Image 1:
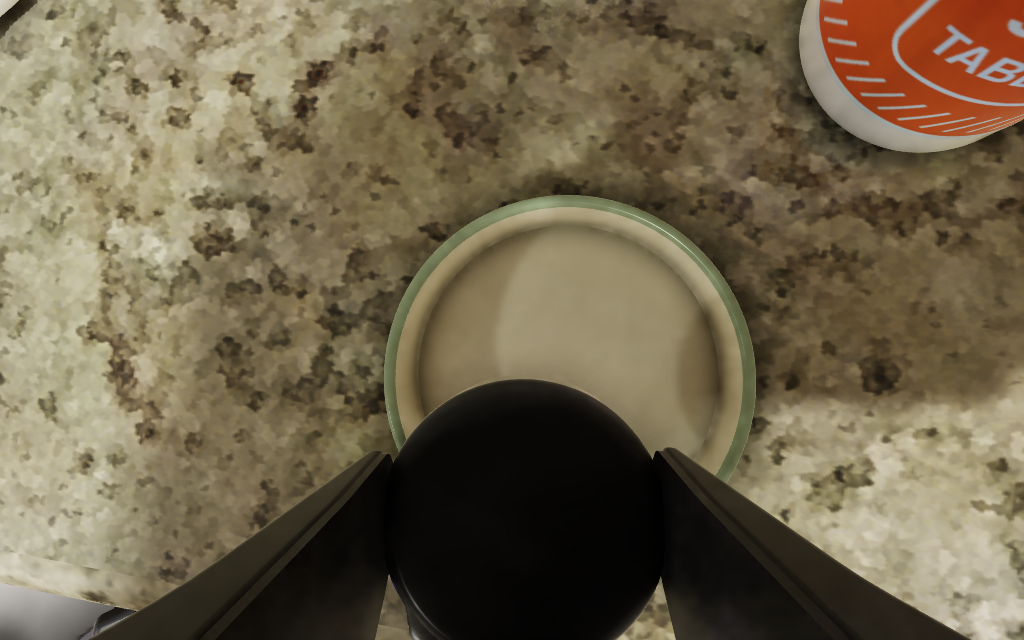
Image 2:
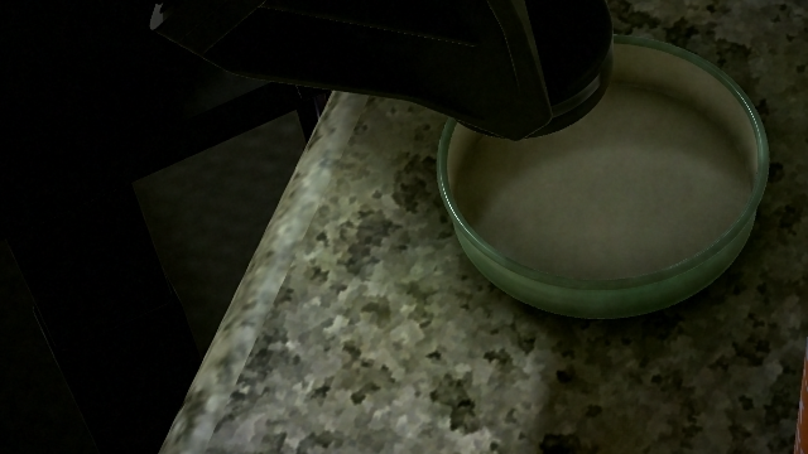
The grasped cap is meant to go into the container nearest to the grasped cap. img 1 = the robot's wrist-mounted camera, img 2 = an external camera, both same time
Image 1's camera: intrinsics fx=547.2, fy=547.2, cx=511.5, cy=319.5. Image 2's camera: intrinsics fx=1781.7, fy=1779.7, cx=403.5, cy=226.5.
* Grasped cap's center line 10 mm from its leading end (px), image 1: (523, 518)
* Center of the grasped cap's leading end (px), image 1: (524, 498)
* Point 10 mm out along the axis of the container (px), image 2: (599, 123)
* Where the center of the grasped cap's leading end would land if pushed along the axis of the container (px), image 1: (532, 469)

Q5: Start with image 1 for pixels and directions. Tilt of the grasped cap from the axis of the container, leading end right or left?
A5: Left
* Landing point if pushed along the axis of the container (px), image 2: (526, 125)

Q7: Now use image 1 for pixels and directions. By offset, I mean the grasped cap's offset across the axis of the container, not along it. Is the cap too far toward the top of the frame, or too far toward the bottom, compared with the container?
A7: Too far toward the bottom

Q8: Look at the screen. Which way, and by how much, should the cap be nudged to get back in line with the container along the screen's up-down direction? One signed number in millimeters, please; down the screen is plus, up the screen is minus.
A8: -17.8 mm
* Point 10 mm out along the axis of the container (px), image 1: (562, 383)
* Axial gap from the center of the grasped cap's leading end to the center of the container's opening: 19.6 mm
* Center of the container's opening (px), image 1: (563, 379)
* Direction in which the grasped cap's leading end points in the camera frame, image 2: [0.12, 0.56, 0.82]
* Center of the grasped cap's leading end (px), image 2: (520, 67)
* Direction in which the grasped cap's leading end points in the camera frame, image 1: [0.04, 0.03, 1.00]
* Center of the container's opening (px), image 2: (600, 152)
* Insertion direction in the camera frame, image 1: [0.11, 0.03, 0.99]
